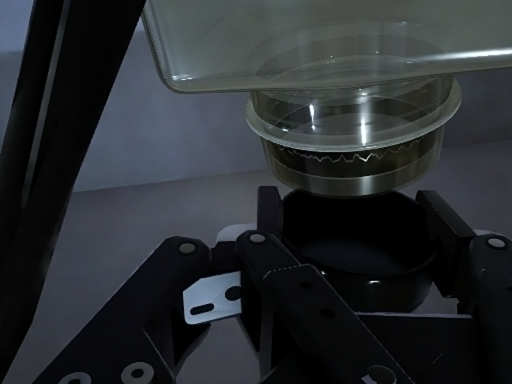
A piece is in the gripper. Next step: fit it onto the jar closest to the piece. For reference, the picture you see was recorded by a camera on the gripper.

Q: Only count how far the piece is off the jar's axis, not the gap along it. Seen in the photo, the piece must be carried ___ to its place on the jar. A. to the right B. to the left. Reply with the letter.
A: B

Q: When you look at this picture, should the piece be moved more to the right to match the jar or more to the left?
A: left

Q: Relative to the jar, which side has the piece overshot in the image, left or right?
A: Right

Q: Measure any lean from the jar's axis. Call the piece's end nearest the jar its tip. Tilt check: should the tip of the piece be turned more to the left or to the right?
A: left

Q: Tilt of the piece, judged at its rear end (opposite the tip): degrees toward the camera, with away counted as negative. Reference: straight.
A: 5°

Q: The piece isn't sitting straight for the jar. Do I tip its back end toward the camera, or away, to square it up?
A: Away

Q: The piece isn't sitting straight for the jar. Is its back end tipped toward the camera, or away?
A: Toward

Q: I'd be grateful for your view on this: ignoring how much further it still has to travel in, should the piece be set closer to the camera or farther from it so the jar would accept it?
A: closer

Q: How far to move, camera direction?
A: 2.7 mm toward the camera.

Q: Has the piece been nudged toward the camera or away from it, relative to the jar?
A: Away from it
